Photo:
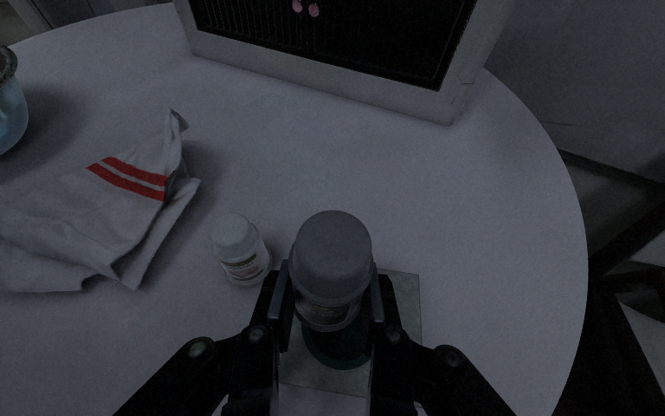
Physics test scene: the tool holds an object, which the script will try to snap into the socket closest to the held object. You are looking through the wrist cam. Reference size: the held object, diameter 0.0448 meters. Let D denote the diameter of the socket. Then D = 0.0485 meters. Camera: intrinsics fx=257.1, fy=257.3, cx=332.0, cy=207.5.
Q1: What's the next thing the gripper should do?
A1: Shift the object 13 mm to the right and 9 mm toward the bottom of the picture. Then push it straight in.
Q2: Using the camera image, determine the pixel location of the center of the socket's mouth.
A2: [342, 321]
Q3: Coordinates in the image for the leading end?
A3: [326, 291]
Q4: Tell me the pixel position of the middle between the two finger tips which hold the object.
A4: [327, 274]
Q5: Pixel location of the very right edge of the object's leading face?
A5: [363, 292]
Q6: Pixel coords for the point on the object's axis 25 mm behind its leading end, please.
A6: [328, 277]
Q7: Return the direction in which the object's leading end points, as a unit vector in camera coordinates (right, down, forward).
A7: [-0.06, 0.55, 0.83]
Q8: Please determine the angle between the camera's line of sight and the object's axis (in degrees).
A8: 16
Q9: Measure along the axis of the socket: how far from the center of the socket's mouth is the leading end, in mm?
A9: Can't tell exactly from nearly end-on: about 24 to 45 mm. A side view would help.
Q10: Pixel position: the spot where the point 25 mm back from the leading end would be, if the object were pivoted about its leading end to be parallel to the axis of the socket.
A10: [328, 277]
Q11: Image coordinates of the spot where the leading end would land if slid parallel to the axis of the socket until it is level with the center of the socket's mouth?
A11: [324, 307]
